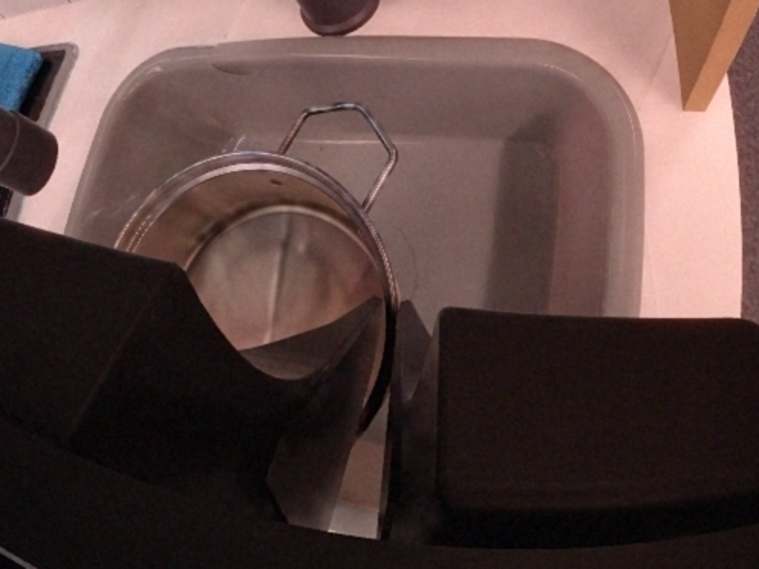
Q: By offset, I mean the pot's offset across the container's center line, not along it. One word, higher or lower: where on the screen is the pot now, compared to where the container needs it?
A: lower
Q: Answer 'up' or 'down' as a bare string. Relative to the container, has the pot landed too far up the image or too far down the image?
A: down
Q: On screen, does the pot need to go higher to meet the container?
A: Yes
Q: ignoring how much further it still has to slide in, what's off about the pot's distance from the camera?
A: it's too close
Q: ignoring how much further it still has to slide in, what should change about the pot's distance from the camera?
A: make it farther
